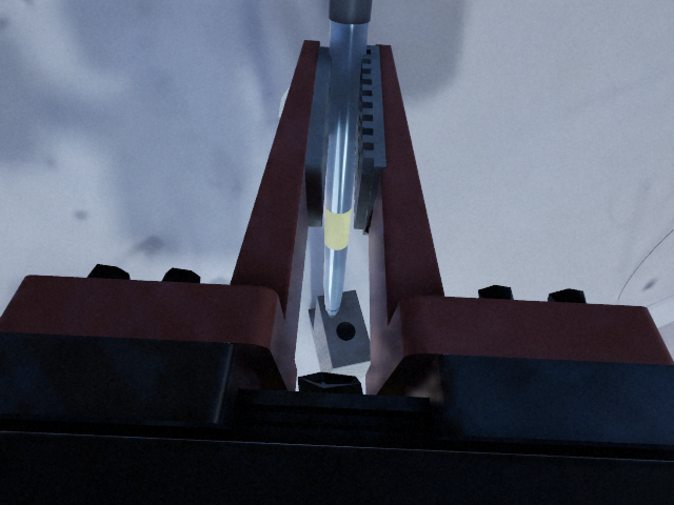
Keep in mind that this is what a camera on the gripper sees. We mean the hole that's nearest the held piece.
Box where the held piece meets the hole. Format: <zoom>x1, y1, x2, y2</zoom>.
<zoom>270, 270, 380, 380</zoom>
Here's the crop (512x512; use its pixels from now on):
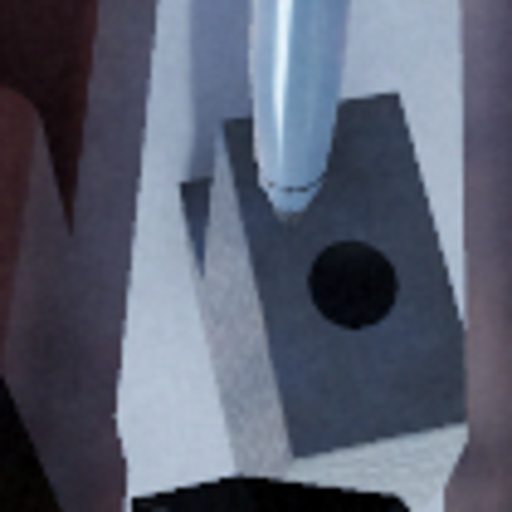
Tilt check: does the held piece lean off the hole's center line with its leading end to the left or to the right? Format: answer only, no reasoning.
right
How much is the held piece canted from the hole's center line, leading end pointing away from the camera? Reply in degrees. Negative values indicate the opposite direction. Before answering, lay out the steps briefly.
Leading end at (289, 215)
30 mm back along its center line: (299, 33)
If it were straight, that would be at (316, 89)
The difference has a component of 52.2 px further from the camera
At about 10.27 px/mm, that's 52.2 / 10.27 = 5.1 mm
Its back end leans asin(5.1 / 30) = 10° that way, so its leading end points nearer to the camera
=> -10
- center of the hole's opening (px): (353, 284)
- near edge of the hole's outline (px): (341, 327)
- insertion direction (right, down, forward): [-0.09, 0.52, 0.85]
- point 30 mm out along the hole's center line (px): (390, 177)
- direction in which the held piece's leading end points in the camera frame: [-0.04, 0.68, 0.74]
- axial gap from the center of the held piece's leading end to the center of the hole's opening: 10.7 mm
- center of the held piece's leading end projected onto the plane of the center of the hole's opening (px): (281, 251)
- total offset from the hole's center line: 8.6 mm
